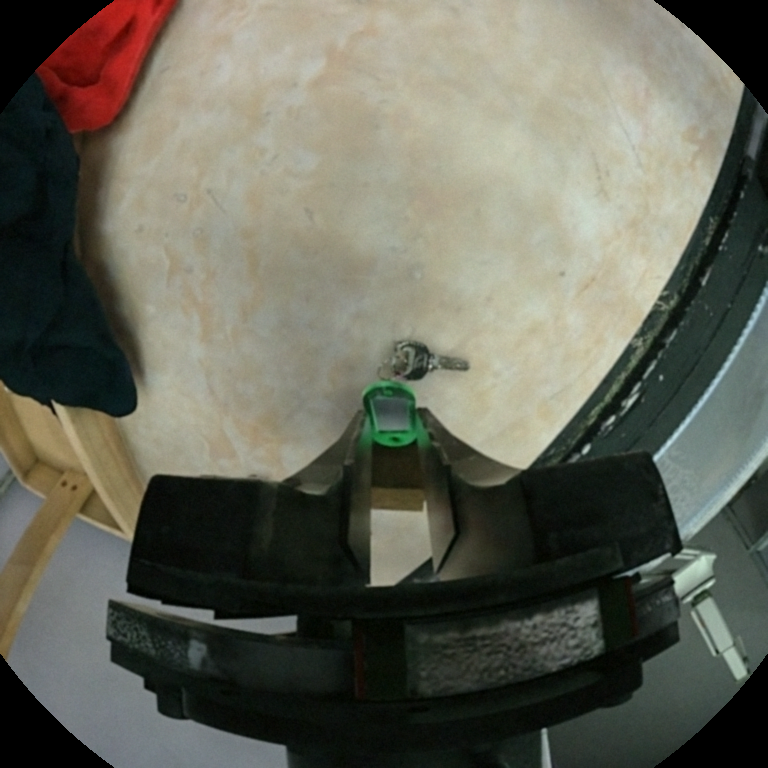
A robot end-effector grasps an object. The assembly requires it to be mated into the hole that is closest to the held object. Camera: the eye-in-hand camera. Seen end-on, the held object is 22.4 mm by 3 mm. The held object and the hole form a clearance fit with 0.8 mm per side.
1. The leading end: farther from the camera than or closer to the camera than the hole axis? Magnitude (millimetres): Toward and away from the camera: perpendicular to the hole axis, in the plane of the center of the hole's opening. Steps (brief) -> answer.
Leading end at (395, 443), hole at (395, 440)
Gap along the axis ≈ 11.7 mm
Pushed straight in, it lands at (396, 454)
Its miss has a component of 14.0 px closer to the camera
Scale that way ≈ 1.61 px/mm
Offset = 14.0 / 1.61 = 8.7 mm
=> closer, 8.7 mm
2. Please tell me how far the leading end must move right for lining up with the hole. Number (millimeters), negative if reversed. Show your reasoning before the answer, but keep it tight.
Leading end at (395, 443), hole at (395, 440)
Gap along the axis ≈ 11.7 mm
Pushed straight in, it lands at (396, 454)
Its miss has a component of 0.2 px right
Scale that way ≈ 1.84 px/mm
Offset = 0.2 / 1.84 = 0.1 mm
=> -0.1
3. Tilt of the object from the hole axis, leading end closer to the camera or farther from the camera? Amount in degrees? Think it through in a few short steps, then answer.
Leading end at (395, 443)
30 mm back along its center line: (390, 411)
If it were straight, that would be at (392, 410)
The difference has a component of 0.6 px closer to the camera
At about 1.9 px/mm, that's 0.6 / 1.9 = 0.3 mm
Its rear end leans asin(0.3 / 30) = 1° that way, so its leading end points farther from the camera
=> farther, 1 deg
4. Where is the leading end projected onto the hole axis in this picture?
(394, 429)
